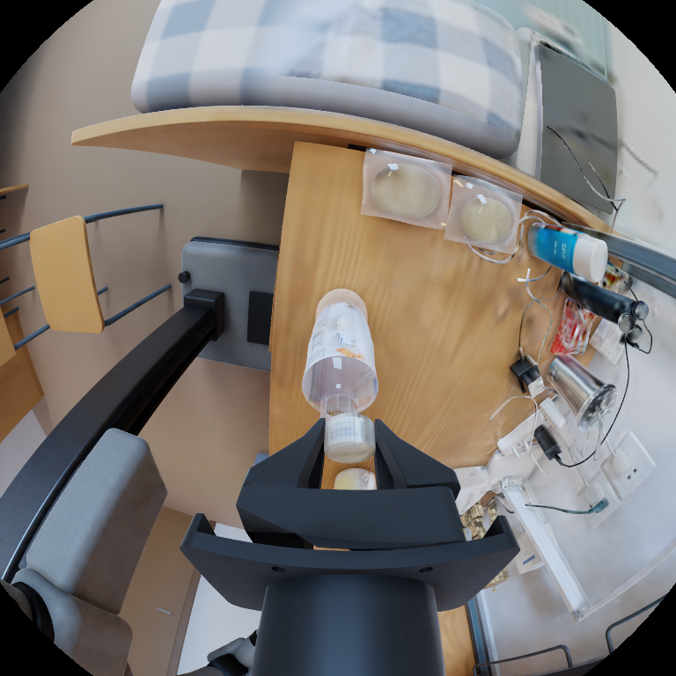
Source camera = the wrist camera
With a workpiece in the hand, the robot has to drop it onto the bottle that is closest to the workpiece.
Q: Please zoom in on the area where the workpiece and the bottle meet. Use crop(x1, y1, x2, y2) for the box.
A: crop(280, 340, 430, 490)
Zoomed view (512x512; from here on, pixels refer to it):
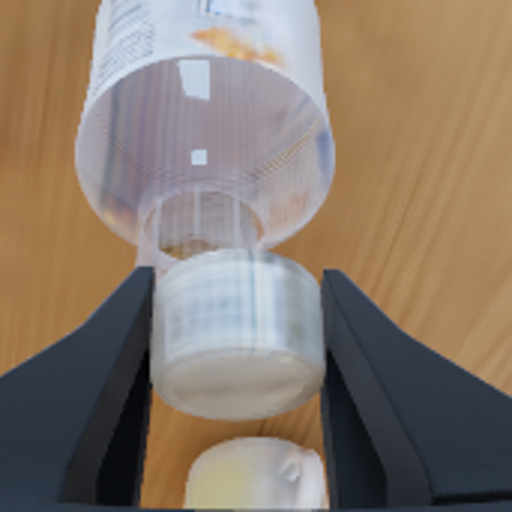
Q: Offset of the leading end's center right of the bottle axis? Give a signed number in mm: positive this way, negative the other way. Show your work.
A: Leading end at (235,290), bottle at (196,278)
Gap along the axis ≈ 16.3 mm
Pushed straight on, it lands at (234,230)
Its miss has a component of 38.2 px right
Scale that way ≈ 5.23 px/mm
Offset = 38.2 / 5.23 = 7.3 mm
Answer: 7.3
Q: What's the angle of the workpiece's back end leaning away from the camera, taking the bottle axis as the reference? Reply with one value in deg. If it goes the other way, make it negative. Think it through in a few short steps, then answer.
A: If it were straight, the workpiece would be seen about 45° from end-on
It's seen about 57° from end-on
Its back end leans 57 - 45 = 12° away from the camera, so its leading end points towards the camera
Answer: 12
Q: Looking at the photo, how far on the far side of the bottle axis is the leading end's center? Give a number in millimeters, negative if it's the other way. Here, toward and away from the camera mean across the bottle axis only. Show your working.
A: Leading end at (235,290), bottle at (196,278)
Gap along the axis ≈ 16.3 mm
Pushed straight on, it lands at (234,230)
Its miss has a component of 48.8 px towards the camera
Scale that way ≈ 3.81 px/mm
Offset = 48.8 / 3.81 = 12.8 mm
Answer: -12.8
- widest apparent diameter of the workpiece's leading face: 155 px
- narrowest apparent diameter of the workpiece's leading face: 84 px
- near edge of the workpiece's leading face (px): (237,245)
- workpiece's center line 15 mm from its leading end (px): (238,365)
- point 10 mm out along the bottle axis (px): (195,315)
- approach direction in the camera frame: [0.02, -0.46, 0.89]
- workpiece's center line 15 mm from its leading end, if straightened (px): (236,354)
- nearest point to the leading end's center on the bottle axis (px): (194,339)
